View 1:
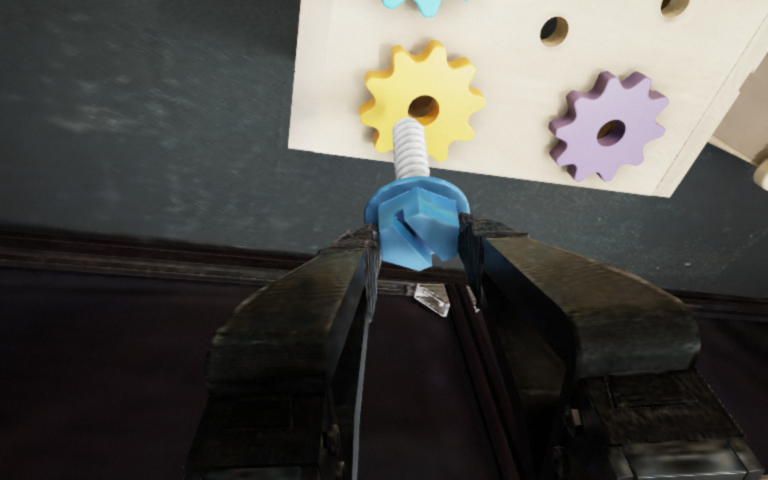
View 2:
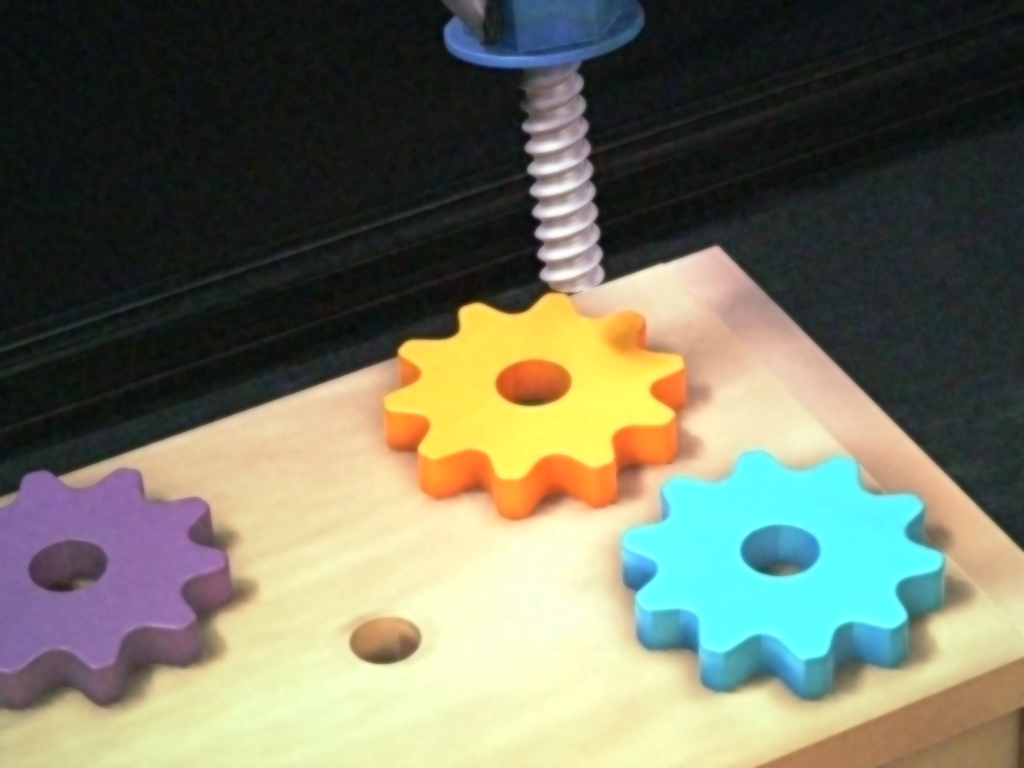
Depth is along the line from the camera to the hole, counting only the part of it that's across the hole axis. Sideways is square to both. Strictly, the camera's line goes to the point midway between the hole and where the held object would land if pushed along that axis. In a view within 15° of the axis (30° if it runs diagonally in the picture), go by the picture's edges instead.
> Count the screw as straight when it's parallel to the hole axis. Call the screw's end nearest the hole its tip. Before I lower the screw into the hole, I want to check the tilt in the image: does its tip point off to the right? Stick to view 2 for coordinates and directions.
Yes
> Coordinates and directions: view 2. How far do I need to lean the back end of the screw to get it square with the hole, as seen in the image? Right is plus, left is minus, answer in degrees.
3°
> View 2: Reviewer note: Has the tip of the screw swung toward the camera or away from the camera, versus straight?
The tip has swung 12° toward the camera.
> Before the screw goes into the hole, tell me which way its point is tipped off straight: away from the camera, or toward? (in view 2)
Toward
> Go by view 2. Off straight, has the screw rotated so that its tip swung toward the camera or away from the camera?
Toward the camera
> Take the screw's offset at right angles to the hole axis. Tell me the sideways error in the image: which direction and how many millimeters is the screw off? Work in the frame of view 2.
Right, 8.3 mm
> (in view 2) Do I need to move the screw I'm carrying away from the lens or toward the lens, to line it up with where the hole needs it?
I need to move it toward the lens.
